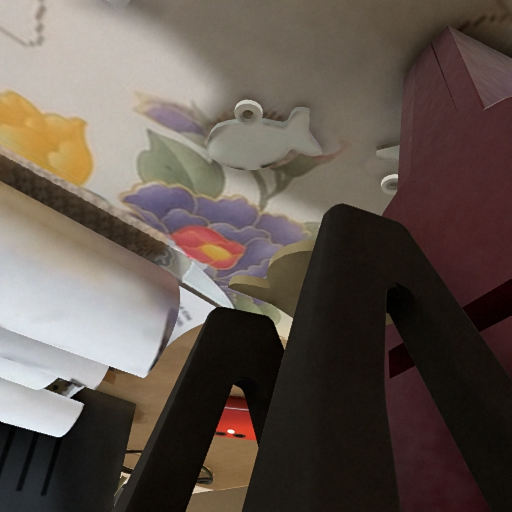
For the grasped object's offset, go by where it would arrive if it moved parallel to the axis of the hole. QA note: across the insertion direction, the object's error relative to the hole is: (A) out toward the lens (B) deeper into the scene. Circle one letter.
B

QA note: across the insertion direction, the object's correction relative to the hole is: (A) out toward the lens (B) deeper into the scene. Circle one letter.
A

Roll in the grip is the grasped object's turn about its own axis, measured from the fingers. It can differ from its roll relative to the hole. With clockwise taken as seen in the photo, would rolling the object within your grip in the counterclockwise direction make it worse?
No

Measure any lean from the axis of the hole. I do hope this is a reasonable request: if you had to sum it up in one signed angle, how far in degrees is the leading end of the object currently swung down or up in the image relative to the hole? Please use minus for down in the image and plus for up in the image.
-8°

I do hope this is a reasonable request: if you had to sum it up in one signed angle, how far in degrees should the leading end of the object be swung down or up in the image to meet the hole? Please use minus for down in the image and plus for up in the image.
+8°

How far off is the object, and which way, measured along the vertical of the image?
2.8 mm toward the bottom

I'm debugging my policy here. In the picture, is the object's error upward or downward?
Downward

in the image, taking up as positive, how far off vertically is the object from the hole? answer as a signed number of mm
-2.8 mm

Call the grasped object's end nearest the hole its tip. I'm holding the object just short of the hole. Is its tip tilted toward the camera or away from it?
Away from the camera.

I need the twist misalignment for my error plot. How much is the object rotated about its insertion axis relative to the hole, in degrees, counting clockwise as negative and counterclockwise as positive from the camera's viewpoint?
-13°

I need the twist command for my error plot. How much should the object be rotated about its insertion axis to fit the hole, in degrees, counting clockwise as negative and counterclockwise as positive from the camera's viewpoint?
13°

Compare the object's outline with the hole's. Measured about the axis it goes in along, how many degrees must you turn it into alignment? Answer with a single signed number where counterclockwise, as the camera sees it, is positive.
+13 degrees
